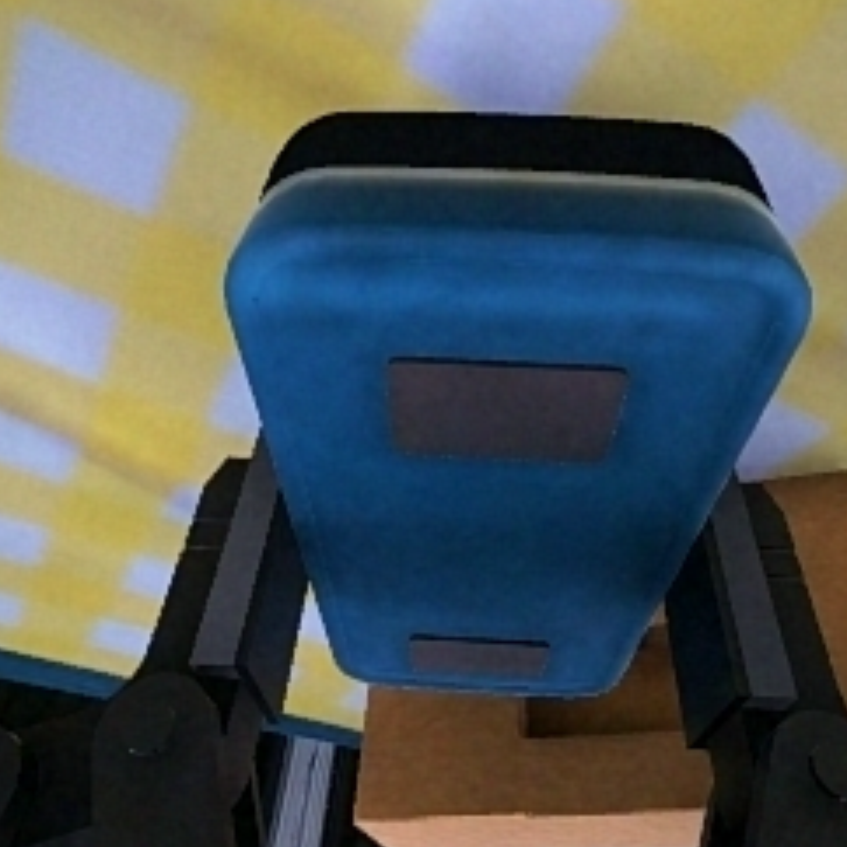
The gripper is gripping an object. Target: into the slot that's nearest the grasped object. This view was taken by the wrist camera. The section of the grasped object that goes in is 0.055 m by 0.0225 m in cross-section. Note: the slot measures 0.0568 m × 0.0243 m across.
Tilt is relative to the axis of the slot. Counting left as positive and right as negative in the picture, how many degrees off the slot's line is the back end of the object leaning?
-13°
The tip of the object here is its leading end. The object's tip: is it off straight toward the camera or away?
Away, by 6°.
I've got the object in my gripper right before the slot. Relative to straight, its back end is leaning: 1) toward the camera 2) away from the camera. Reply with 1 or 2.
1
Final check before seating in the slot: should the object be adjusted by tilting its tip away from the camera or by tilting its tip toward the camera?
It should be adjusted by tilting its tip 6° toward the camera.
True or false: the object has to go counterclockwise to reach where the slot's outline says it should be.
True.
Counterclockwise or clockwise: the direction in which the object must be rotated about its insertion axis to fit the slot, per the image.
counterclockwise
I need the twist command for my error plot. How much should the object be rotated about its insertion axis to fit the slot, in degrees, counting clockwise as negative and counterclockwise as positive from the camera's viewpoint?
2°
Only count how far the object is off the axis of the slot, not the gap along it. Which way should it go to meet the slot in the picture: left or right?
Right
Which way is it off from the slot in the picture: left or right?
Left
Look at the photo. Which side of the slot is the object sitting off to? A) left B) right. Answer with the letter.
A
